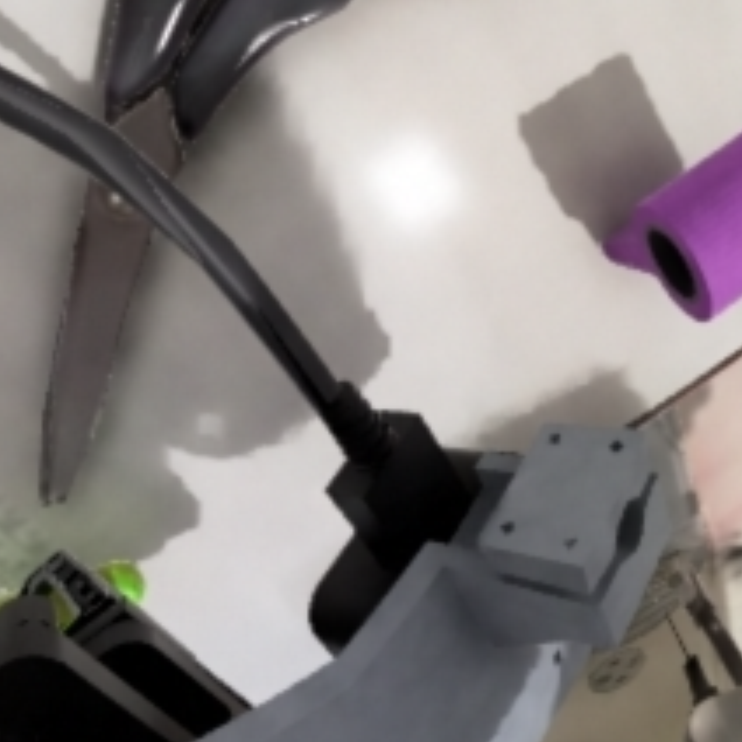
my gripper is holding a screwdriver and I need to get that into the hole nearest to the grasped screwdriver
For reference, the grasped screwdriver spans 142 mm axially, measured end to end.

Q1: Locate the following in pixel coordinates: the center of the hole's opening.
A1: (671, 264)

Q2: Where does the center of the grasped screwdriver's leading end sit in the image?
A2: (136, 580)

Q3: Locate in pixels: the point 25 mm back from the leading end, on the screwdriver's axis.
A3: (69, 601)

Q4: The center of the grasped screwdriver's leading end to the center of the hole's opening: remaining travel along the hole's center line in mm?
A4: 141.4 mm

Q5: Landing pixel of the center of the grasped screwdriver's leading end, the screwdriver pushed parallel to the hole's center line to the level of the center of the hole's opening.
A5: (659, 258)

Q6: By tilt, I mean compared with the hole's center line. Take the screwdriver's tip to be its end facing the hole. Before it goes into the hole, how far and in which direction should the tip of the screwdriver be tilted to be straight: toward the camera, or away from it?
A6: 15° away from the camera

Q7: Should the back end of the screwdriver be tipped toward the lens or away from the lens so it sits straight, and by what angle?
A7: Toward the lens, 15°

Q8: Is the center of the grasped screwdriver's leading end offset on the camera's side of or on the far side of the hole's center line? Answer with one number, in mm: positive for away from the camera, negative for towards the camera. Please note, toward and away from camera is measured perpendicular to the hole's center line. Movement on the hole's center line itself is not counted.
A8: 4.5

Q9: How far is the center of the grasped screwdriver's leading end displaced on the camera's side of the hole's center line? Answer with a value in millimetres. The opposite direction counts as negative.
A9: -4.5

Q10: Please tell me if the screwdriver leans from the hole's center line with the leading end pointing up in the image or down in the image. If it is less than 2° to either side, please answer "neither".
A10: Down
